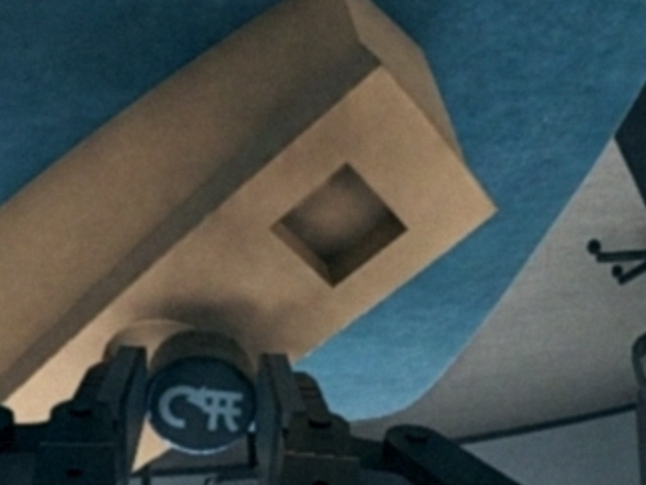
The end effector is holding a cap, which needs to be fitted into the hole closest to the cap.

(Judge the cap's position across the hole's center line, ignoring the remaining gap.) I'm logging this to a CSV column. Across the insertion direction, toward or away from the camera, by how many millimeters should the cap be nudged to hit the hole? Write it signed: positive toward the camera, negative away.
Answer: -3

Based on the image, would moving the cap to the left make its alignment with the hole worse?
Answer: No

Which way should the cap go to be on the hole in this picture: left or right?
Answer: left

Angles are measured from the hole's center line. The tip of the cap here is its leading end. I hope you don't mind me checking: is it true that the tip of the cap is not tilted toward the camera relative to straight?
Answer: Yes

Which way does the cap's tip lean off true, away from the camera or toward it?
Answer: Away

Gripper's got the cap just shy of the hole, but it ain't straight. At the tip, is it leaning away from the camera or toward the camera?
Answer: Away
